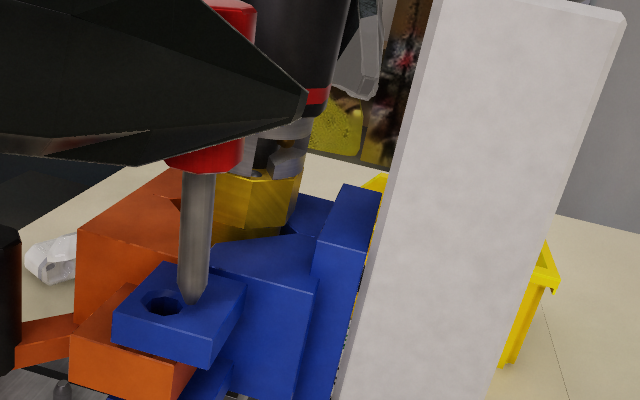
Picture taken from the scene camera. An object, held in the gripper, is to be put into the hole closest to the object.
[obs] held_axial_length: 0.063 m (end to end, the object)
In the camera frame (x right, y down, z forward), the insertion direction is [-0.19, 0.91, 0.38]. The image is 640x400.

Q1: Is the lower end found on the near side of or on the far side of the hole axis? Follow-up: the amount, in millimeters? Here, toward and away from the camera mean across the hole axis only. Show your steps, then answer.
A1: Lower end at (190, 302), hole at (164, 302)
Gap along the axis ≈ 1.2 mm
Pushed straight in, it lands at (190, 307)
Its miss has a component of 3.3 px to the near side
Scale that way ≈ 2.62 px/mm
Offset = 3.3 / 2.62 = 1.3 mm
Final answer: 1.3 mm to the near side
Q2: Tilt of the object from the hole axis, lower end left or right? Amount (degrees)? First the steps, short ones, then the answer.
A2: Lower end at (190, 302)
30 mm back along its center line: (199, 175)
If it were straight, that would be at (207, 174)
The difference has a component of 8.2 px left
At about 5.19 px/mm, that's 8.2 / 5.19 = 1.6 mm
Its tail end leans asin(1.6 / 30) = 3° that way, so its lower end points right
Final answer: 3° right
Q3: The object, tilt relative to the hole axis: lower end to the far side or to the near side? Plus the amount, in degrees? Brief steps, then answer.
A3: Lower end at (190, 302)
30 mm back along its center line: (199, 175)
If it were straight, that would be at (207, 174)
The difference has a component of 1.2 px to the near side
At about 1.88 px/mm, that's 1.2 / 1.88 = 0.6 mm
Its tail end leans asin(0.6 / 30) = 1° that way, so its lower end points to the far side
Final answer: 1° to the far side
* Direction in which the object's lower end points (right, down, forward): [-0.14, 0.90, 0.41]
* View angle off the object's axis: 55°
